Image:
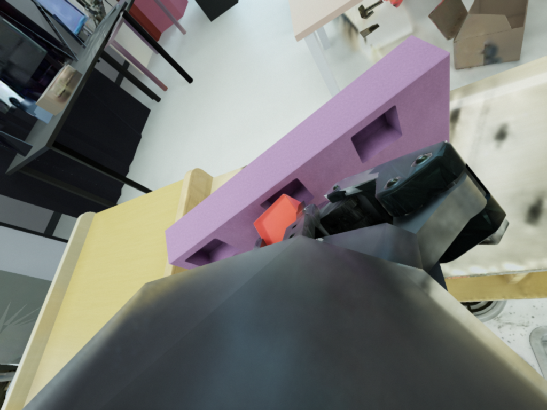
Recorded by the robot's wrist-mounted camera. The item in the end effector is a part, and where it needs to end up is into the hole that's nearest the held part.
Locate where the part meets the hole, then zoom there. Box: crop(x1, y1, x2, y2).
crop(190, 120, 350, 280)
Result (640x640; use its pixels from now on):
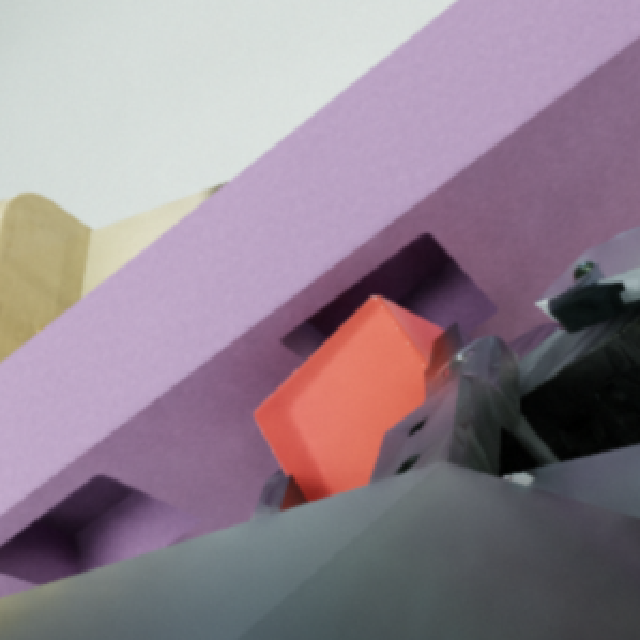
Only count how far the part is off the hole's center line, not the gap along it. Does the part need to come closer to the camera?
No.
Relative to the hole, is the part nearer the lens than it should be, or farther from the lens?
Nearer
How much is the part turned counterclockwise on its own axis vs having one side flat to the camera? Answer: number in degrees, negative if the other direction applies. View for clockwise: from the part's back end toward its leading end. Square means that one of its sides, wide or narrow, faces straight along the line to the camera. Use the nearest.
20
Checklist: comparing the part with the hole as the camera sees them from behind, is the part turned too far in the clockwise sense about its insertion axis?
No
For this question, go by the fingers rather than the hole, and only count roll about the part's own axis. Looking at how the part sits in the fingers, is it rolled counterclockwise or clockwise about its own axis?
Counterclockwise
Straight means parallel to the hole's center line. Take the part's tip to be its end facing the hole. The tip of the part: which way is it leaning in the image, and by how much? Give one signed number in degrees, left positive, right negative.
6°
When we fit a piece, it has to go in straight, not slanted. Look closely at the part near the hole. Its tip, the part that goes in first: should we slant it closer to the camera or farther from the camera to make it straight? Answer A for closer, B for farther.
B
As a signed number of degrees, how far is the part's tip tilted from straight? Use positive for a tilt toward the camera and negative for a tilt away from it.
+4°
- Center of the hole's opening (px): [393, 325]
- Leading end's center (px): [359, 373]
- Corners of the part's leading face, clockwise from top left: [248, 413], [373, 289], [461, 336], [346, 443]
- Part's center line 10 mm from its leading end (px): [387, 416]
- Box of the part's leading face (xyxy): [248, 289, 461, 443]
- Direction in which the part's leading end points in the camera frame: [-0.45, -0.70, 0.55]
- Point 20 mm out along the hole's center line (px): [438, 408]
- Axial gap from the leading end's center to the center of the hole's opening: 9 mm
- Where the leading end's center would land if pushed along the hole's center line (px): [340, 336]
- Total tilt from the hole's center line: 7 deg
